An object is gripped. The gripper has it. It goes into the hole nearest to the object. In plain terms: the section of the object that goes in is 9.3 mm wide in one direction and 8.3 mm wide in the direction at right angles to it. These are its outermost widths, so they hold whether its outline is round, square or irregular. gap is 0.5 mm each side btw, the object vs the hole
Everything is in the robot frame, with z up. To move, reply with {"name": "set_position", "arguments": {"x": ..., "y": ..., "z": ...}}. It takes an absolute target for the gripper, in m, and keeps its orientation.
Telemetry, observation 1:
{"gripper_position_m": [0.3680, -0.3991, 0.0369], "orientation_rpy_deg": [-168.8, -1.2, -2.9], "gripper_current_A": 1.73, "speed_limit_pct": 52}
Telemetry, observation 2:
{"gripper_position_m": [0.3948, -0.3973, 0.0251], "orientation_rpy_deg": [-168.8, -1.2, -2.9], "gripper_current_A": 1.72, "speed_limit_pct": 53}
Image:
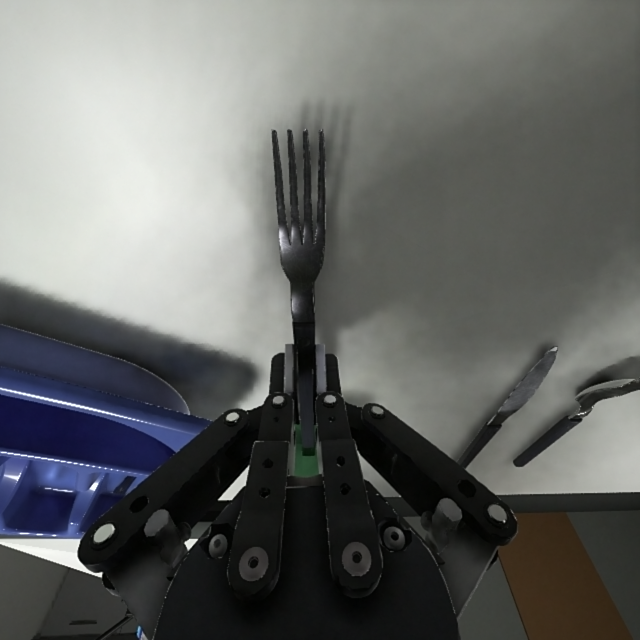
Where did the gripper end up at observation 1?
[0.3680, -0.3991, 0.0369]

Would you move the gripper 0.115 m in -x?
{"name": "set_position", "arguments": {"x": 0.2798, "y": -0.3973, "z": 0.0251}}

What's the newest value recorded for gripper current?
1.72 A
